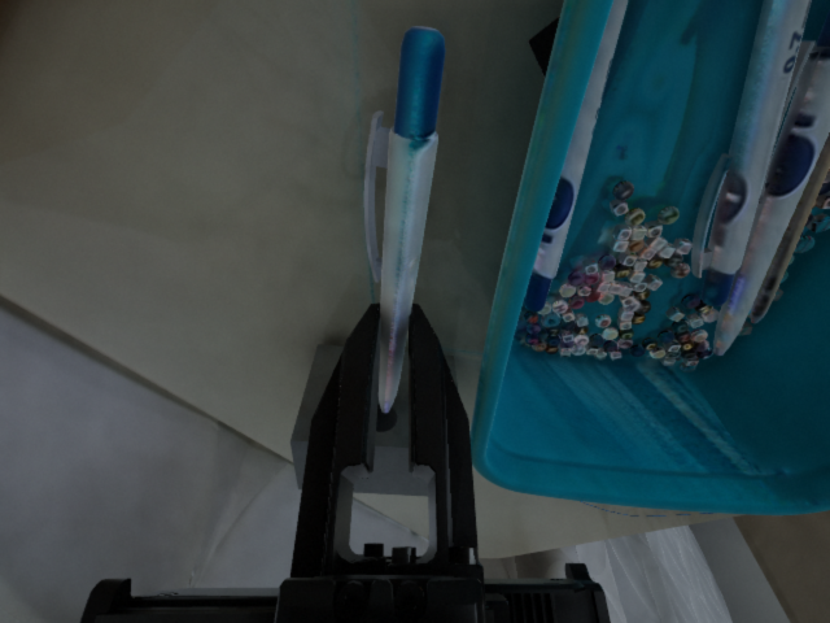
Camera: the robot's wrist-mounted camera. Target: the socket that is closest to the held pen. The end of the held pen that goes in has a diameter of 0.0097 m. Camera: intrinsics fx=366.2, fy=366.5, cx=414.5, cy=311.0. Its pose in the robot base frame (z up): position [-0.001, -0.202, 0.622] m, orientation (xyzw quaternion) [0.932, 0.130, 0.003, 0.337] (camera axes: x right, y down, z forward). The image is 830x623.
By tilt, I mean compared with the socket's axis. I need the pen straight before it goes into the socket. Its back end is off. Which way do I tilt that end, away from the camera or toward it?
Away from the camera.
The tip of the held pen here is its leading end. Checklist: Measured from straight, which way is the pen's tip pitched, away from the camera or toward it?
The tip is pitched 6° away from the camera.
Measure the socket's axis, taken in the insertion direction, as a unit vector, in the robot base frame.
[0.12, -0.99, 0.00]
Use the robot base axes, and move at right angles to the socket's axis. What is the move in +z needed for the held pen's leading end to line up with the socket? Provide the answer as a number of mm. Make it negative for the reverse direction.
+2.8
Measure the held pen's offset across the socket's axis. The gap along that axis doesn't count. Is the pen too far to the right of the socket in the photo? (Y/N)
Y
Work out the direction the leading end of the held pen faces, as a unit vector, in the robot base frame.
[0.13, -0.99, -0.10]
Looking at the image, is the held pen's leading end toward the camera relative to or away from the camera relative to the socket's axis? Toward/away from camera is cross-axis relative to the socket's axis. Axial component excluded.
away
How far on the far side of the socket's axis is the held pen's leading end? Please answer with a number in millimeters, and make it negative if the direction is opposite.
+2.7
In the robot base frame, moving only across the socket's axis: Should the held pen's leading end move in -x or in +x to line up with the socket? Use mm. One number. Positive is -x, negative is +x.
+1.4
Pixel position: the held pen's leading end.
(385, 410)
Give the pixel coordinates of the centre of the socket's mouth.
(381, 417)
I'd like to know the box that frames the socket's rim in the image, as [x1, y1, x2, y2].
[365, 404, 397, 432]
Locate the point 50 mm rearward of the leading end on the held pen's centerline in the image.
(392, 341)
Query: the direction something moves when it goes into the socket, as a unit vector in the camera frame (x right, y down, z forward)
[-0.12, 0.76, 0.63]
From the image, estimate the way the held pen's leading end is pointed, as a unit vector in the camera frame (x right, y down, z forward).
[-0.11, 0.70, 0.71]
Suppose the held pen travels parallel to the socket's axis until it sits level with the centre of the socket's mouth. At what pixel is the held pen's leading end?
(385, 412)
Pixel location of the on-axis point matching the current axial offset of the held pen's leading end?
(381, 414)
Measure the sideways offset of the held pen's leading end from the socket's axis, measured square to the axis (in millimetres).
3.1 mm
